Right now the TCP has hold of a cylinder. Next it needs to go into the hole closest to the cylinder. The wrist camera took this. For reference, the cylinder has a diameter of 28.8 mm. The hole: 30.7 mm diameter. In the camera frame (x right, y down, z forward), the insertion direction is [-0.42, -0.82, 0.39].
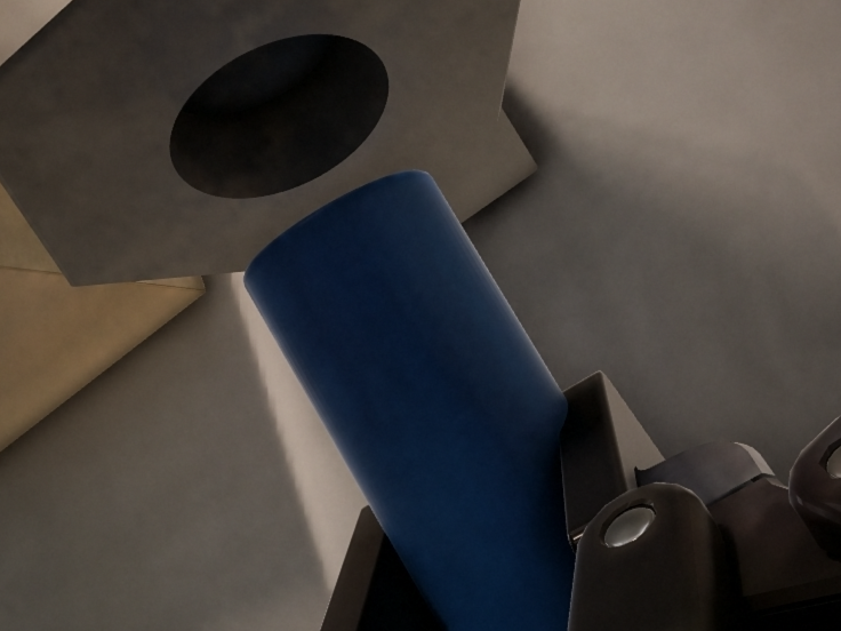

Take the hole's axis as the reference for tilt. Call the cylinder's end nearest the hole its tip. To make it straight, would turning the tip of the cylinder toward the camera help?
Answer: No
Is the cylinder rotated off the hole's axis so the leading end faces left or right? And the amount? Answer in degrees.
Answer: left, 3.8°
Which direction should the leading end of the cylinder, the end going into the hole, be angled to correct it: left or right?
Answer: right
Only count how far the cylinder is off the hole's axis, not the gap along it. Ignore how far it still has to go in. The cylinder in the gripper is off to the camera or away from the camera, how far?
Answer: Away from the camera, 6.9 mm.
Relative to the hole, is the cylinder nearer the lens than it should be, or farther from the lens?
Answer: Farther
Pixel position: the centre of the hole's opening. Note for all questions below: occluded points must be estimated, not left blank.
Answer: (283, 123)
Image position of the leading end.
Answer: (335, 225)
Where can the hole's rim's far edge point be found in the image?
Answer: (311, 180)
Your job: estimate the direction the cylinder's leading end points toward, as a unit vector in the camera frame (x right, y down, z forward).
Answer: [-0.51, -0.86, 0.10]
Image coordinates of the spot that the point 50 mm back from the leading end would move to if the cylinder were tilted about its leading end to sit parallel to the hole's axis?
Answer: (510, 576)
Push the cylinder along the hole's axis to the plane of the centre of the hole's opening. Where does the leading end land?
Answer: (297, 150)
